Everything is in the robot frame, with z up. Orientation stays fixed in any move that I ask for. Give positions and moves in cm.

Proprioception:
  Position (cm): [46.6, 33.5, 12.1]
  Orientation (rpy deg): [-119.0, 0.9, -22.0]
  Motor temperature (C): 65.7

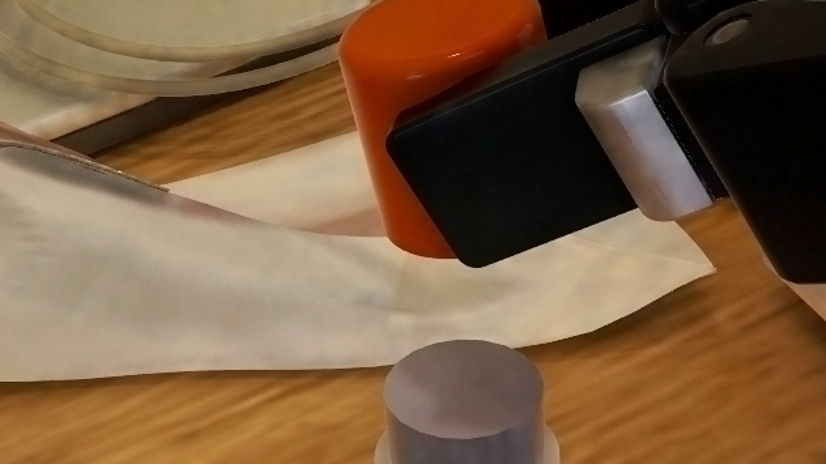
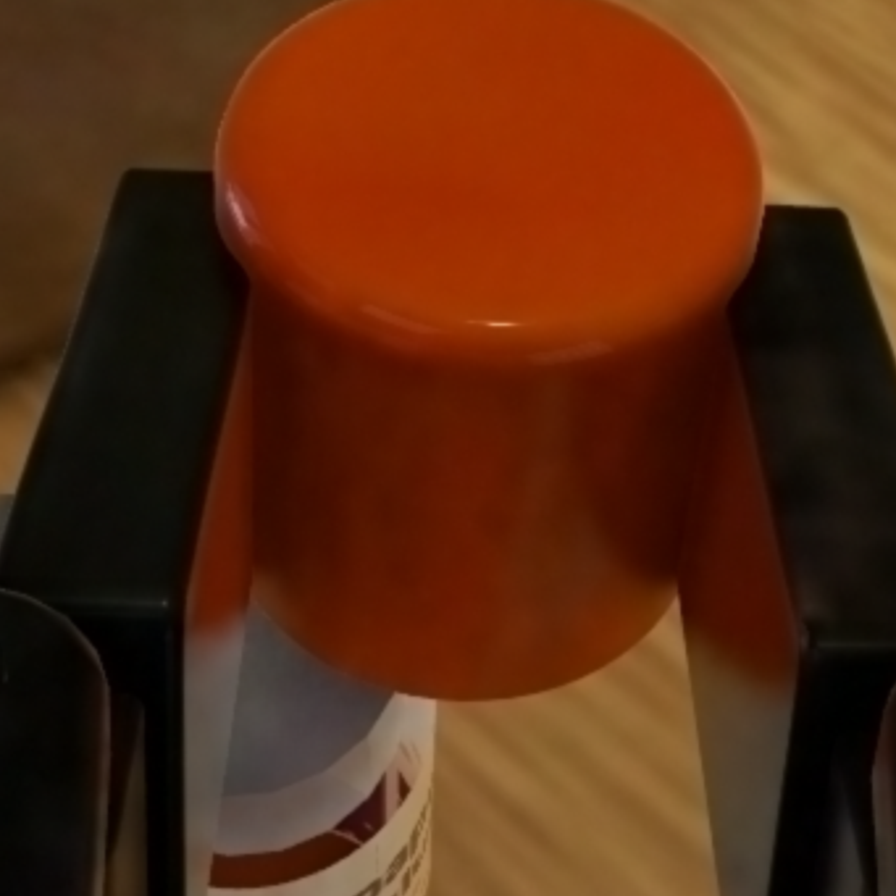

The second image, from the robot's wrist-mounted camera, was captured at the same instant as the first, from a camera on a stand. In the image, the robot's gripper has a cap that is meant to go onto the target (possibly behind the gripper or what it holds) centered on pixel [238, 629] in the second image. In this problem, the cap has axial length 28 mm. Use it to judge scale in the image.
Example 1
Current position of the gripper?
[46.6, 33.5, 12.1]
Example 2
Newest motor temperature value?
65.7 C
